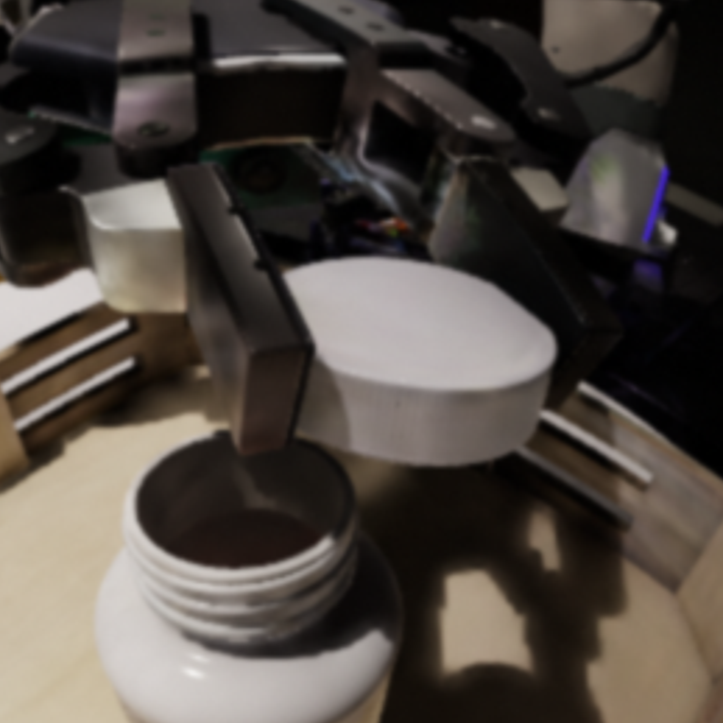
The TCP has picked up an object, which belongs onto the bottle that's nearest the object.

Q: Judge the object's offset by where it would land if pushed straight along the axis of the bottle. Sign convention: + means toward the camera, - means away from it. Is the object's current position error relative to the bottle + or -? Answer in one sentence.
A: The error is -.

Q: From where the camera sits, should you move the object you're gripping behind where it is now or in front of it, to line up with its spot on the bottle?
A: In front

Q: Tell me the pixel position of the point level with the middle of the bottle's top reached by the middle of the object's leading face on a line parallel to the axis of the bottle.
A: (388, 465)

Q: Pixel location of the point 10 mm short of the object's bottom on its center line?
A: (406, 318)

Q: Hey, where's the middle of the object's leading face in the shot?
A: (399, 379)

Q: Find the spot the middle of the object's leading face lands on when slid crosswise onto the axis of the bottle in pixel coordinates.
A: (232, 403)

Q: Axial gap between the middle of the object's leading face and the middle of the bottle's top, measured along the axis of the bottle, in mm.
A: 16 mm

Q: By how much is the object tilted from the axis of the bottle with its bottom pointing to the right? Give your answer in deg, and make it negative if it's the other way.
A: 0.2

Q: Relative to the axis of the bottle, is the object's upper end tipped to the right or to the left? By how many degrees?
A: 0.2° left

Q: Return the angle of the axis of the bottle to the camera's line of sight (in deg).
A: 49.2

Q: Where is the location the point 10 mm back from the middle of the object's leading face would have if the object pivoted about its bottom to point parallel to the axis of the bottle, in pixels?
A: (407, 318)

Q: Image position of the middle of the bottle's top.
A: (239, 492)

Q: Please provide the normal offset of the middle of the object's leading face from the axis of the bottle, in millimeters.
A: 24
